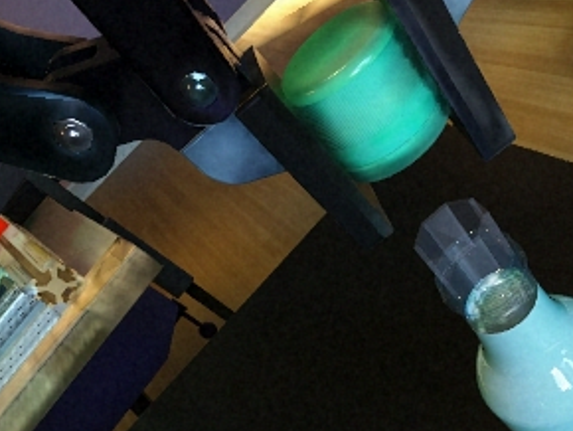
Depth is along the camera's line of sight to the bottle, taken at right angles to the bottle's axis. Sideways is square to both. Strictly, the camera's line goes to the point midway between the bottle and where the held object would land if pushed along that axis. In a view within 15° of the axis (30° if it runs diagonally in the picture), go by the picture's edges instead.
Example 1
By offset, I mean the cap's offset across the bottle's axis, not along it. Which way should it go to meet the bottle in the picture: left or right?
Left
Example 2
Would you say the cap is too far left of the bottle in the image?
No
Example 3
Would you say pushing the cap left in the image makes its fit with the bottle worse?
No
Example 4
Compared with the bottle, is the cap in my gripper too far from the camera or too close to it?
It's too close to the camera.
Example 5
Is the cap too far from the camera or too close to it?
Too close to the camera, by 5.8 mm.
